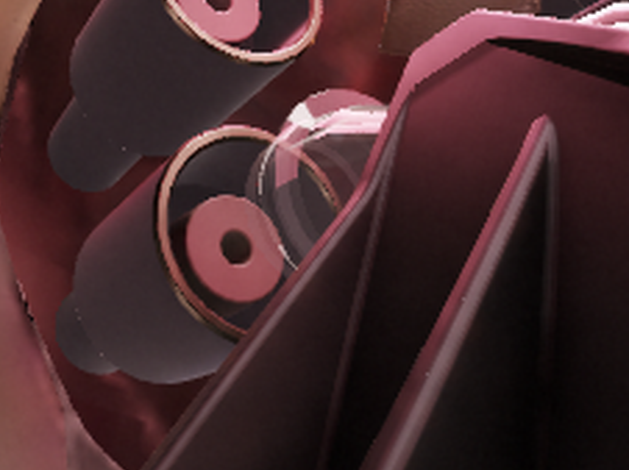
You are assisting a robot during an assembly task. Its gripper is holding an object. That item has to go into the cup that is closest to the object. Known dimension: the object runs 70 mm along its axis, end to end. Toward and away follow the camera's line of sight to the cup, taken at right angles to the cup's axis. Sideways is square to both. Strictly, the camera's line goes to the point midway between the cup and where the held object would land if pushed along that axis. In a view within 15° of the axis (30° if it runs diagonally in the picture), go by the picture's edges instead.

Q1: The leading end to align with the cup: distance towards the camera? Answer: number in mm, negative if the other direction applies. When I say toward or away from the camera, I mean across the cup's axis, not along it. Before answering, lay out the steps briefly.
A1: Leading end at [311, 211], cup at [262, 232]
Gap along the axis ≈ 7.7 mm
Pushed straight in, it lands at [286, 225]
Its miss has a component of 24.2 px further from the camera
Scale that way ≈ 4.74 px/mm
Offset = 24.2 / 4.74 = 5.1 mm
=> 5.1
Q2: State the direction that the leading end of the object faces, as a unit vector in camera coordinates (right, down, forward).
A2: [-0.70, 0.30, 0.65]
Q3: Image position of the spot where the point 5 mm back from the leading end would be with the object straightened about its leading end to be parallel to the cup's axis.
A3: [329, 200]
